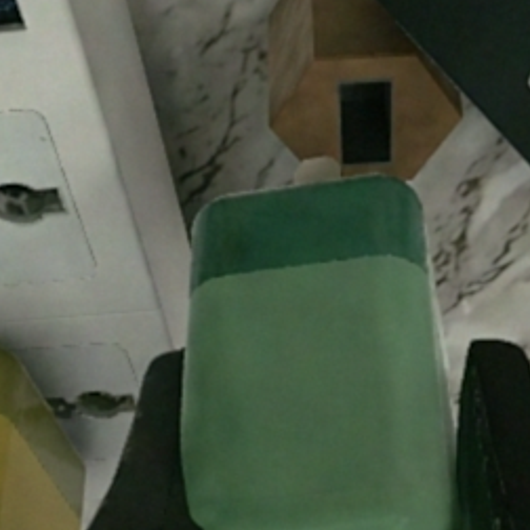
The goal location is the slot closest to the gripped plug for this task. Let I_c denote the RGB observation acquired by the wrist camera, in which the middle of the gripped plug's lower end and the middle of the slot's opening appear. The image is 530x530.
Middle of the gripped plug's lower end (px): [326, 195]
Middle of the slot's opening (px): [365, 124]
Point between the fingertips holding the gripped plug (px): [329, 441]
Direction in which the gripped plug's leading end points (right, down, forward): [0.00, -0.81, 0.59]
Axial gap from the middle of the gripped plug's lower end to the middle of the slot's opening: 13.0 mm
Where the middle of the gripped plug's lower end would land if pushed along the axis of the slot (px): [323, 127]
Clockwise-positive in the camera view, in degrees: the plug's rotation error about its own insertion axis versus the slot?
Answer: -8°
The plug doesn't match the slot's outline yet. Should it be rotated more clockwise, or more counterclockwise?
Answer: It should be rotated more clockwise.
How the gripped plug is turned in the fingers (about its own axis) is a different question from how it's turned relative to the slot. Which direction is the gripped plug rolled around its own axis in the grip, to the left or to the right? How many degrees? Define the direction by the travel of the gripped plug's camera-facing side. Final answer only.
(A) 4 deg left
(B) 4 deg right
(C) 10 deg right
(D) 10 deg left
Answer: D
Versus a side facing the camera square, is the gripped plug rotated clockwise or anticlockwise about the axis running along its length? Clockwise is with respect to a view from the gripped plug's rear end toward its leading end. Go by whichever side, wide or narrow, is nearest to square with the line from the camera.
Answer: Anticlockwise
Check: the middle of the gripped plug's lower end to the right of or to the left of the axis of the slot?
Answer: Left
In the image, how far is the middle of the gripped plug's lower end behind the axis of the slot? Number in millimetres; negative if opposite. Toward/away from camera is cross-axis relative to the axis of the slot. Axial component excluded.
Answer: 0.1
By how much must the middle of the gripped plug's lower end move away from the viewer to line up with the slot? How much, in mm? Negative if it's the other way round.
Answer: -0.1
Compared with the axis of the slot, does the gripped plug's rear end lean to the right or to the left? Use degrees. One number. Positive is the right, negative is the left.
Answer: 0
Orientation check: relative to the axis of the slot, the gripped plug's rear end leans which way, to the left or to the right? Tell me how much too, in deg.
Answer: 0 deg
